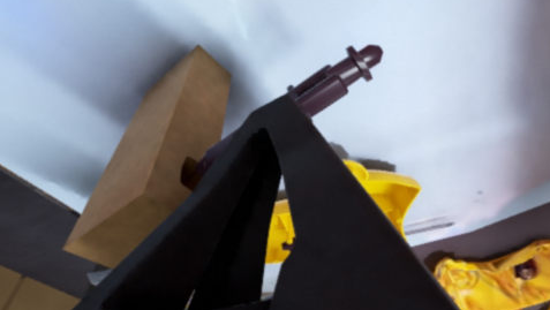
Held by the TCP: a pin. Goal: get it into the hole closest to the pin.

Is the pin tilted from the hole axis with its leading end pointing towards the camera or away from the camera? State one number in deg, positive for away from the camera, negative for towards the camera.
-10

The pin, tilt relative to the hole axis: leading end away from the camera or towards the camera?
Towards

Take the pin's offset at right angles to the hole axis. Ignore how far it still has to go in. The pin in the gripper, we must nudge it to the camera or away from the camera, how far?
Away from the camera, 1.9 mm.

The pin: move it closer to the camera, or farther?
Farther

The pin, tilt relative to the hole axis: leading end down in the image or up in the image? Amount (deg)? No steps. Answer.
1° down
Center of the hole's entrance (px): (193, 175)
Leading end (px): (200, 171)
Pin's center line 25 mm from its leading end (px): (261, 130)
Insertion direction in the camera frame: [-0.76, 0.50, 0.42]
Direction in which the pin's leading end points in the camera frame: [-0.80, 0.54, 0.25]
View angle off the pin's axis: 61°

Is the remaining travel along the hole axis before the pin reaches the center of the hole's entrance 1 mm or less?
No
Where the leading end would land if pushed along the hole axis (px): (191, 177)
